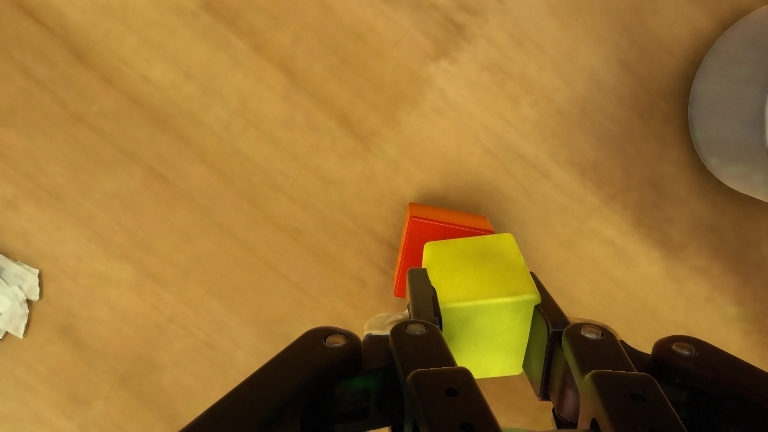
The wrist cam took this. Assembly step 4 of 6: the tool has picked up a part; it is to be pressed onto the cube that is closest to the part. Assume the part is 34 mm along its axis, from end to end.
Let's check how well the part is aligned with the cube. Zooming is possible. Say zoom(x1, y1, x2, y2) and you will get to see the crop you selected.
zoom(330, 130, 610, 410)
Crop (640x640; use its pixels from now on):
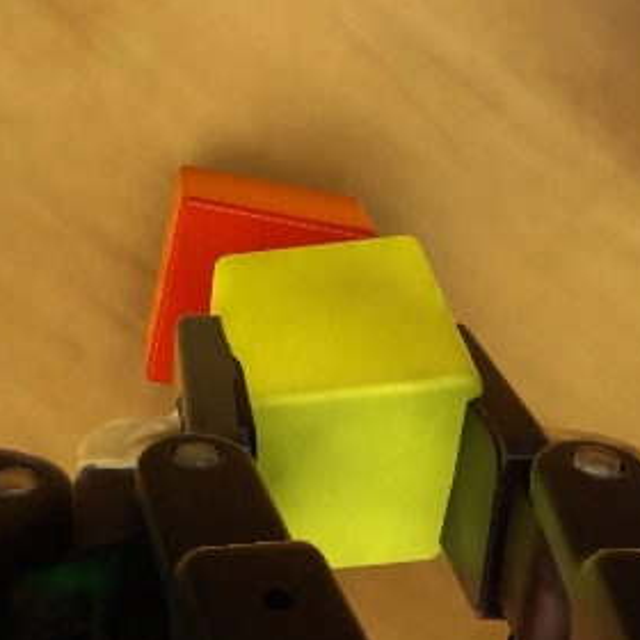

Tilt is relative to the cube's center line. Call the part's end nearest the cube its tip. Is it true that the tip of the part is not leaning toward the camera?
No

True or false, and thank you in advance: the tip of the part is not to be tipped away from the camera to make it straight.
False

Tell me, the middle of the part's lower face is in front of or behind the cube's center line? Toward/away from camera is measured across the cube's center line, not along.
in front

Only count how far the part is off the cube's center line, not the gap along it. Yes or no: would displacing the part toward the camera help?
No

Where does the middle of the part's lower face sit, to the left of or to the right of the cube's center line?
right

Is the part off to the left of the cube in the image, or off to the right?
It's off to the right.

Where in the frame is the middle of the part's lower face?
(305, 326)

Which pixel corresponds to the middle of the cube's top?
(260, 309)

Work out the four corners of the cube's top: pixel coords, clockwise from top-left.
(180, 196), (380, 232), (338, 417), (144, 382)

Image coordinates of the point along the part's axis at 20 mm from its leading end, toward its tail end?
(326, 412)

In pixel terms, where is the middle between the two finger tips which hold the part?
(315, 382)

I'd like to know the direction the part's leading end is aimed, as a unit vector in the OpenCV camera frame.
[-0.01, -0.47, 0.88]

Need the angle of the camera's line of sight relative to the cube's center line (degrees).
18

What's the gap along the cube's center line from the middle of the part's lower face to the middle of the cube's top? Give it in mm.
22.7 mm

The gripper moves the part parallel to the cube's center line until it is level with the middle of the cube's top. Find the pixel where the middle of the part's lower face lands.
(290, 282)

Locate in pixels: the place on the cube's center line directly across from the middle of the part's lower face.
(271, 355)
